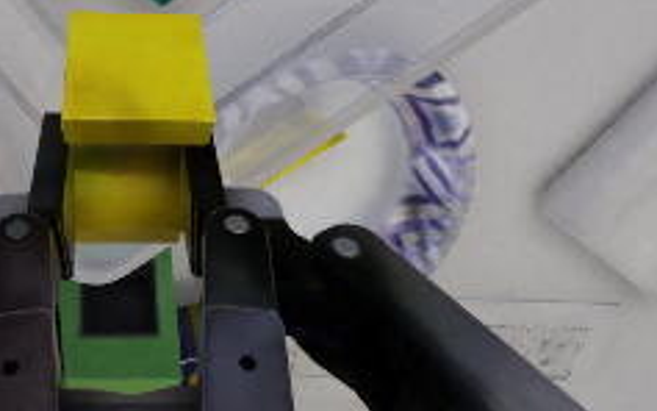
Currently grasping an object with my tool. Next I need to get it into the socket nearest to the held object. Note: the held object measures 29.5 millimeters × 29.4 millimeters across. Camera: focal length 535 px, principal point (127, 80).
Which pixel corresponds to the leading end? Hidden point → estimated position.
(124, 195)
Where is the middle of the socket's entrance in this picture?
(119, 295)
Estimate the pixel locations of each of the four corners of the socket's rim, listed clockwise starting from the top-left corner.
(83, 260), (153, 260), (157, 333), (81, 334)
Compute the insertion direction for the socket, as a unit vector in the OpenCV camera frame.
[-0.06, 0.68, 0.73]
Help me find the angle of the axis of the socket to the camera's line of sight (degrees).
21
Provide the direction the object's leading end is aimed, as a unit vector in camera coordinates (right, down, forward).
[-0.05, 0.63, 0.77]
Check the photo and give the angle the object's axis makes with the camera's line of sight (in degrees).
28
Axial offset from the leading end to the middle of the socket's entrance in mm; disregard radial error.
Hard to tell at this size: about 71 to 96 mm. A closer look would settle it.
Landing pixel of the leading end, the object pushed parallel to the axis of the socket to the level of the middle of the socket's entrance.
(112, 310)
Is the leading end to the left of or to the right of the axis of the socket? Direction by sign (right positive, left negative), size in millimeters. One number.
-2
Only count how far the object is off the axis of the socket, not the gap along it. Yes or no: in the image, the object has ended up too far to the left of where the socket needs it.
Yes
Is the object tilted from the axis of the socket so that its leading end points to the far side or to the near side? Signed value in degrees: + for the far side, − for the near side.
4
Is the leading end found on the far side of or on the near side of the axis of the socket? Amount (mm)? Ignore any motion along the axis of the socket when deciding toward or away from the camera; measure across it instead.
6 mm to the near side
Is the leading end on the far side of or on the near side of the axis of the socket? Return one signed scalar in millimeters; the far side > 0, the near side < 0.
-6
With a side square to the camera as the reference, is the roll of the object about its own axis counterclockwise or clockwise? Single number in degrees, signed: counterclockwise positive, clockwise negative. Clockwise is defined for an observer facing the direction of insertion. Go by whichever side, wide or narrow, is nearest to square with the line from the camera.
6
